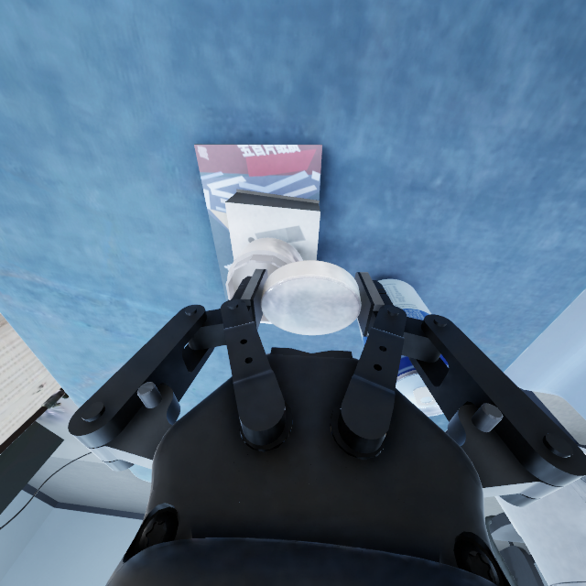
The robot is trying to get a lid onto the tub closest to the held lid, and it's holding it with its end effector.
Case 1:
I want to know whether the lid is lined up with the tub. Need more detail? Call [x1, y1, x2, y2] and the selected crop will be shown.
[150, 140, 470, 460]
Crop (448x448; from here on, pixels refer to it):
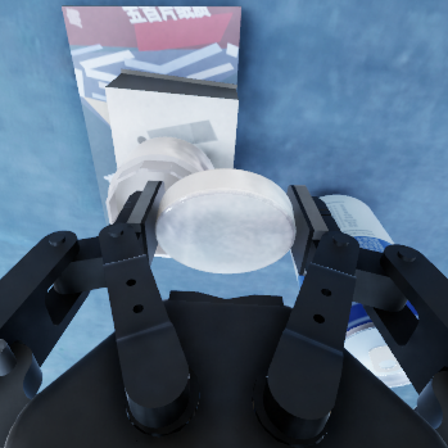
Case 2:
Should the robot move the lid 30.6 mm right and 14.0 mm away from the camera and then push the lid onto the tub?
Not yet. That move goes the wrong way. Tilt the lid's rear end 4 degrees left and 16 degrees towards the camera, pivoting on its leading end. Shift the lid 30.6 mm left and 14.0 mm away from the camera. Then push it straight on.
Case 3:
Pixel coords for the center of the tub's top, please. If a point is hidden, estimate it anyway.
(157, 216)
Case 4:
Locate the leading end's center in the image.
(224, 216)
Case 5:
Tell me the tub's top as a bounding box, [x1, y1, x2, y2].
[105, 168, 209, 255]
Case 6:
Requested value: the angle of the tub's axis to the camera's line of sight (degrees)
36
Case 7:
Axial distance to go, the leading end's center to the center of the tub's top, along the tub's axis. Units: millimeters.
10.2 mm
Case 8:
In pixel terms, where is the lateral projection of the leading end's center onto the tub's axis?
(153, 228)
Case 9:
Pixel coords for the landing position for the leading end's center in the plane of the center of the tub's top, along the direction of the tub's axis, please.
(224, 204)
